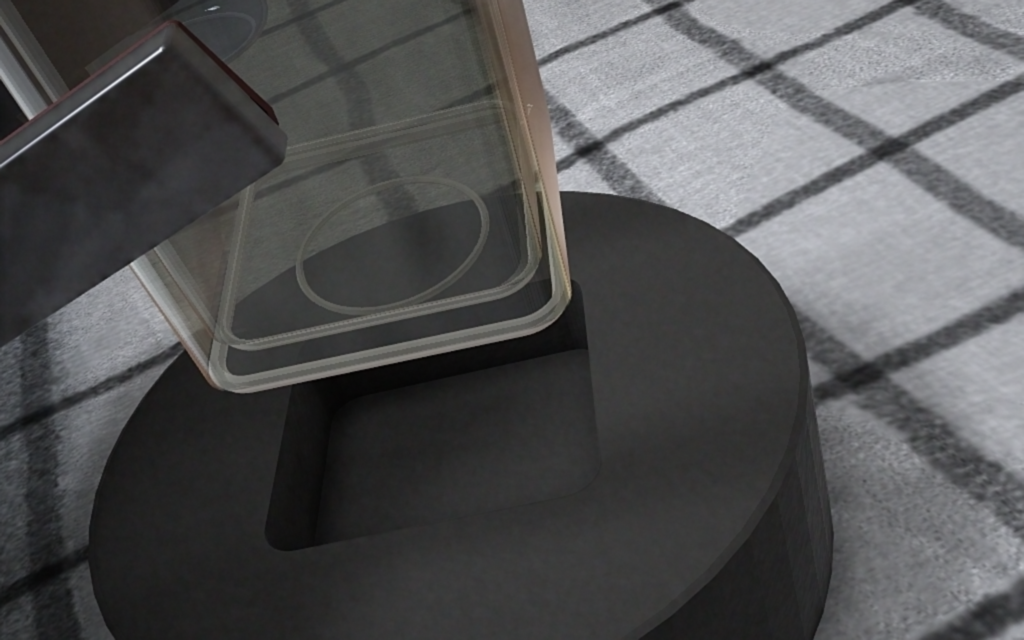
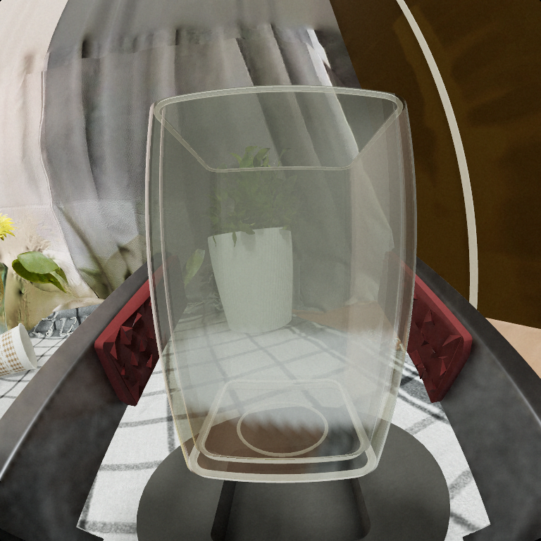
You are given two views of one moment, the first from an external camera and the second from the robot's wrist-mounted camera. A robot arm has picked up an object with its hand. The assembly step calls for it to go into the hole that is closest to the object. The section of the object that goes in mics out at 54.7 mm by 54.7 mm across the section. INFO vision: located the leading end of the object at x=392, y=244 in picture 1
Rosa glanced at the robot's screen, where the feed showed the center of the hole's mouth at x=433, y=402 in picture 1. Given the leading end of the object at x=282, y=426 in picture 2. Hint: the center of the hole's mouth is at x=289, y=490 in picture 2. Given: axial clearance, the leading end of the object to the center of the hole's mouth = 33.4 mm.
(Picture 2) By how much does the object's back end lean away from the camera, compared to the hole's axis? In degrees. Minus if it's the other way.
+1

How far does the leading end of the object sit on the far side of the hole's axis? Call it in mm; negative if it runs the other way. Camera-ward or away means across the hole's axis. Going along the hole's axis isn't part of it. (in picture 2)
+4.0

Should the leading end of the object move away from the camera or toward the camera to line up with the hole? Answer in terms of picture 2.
toward

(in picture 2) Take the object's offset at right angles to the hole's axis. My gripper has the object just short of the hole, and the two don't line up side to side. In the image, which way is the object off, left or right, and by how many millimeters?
Right, 0.7 mm

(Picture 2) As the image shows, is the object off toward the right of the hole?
Yes

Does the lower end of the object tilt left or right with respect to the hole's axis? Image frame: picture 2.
left

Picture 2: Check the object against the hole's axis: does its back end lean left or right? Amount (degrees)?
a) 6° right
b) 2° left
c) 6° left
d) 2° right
a
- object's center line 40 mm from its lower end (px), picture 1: x=300, y=21
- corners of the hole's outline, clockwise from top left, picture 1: x=301, y=335, x=580, y=271, x=603, y=488, x=259, y=557
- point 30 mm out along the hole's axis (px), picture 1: x=375, y=266
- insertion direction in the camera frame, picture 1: [0.26, 0.75, 0.60]
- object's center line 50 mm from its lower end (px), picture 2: x=281, y=283
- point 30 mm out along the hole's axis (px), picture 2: x=282, y=441
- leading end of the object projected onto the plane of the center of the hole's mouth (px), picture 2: x=290, y=483
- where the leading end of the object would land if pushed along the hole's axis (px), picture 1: x=455, y=398
